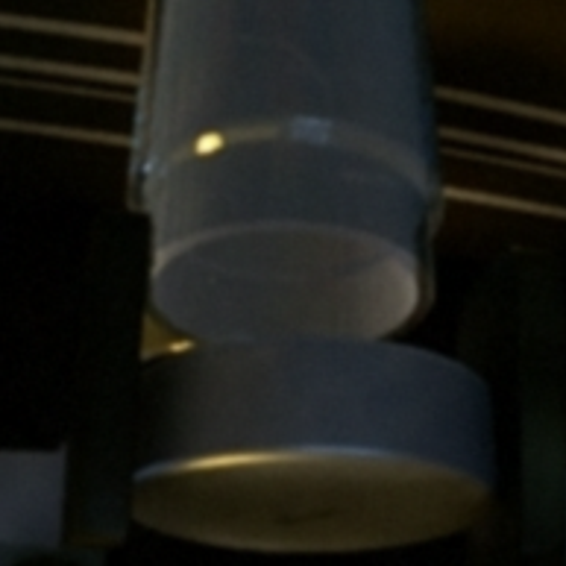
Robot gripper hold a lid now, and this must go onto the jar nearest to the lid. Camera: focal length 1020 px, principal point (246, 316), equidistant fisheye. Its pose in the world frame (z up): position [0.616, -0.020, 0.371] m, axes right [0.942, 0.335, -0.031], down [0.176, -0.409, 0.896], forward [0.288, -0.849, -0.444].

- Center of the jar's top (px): (285, 224)
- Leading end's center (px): (307, 409)
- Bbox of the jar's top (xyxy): [130, 133, 439, 295]
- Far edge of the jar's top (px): (286, 296)
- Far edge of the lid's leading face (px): (305, 462)
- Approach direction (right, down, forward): [0.03, -0.90, 0.44]
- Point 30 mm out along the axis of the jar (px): (281, 433)
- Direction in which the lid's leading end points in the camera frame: [0.03, -0.91, 0.42]
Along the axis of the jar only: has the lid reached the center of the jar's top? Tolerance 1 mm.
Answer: No
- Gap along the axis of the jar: 28 mm
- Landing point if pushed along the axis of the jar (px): (308, 211)
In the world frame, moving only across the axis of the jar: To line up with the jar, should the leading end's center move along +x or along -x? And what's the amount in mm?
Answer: 2 mm -x
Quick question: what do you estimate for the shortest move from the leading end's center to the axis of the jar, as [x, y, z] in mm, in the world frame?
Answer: [-1.6, -4.3, 0.0]
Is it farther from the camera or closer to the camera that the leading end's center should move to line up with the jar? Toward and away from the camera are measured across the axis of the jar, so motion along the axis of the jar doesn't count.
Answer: Farther
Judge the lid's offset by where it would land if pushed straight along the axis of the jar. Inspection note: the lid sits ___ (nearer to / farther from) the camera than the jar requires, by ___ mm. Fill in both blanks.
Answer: Nearer to, 3 mm
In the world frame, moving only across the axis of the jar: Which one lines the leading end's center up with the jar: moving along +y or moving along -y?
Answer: -y
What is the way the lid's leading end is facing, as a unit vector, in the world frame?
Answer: [-0.01, 0.02, -1.00]
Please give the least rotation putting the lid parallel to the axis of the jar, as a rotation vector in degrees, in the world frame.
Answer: [-1, -1, 0]
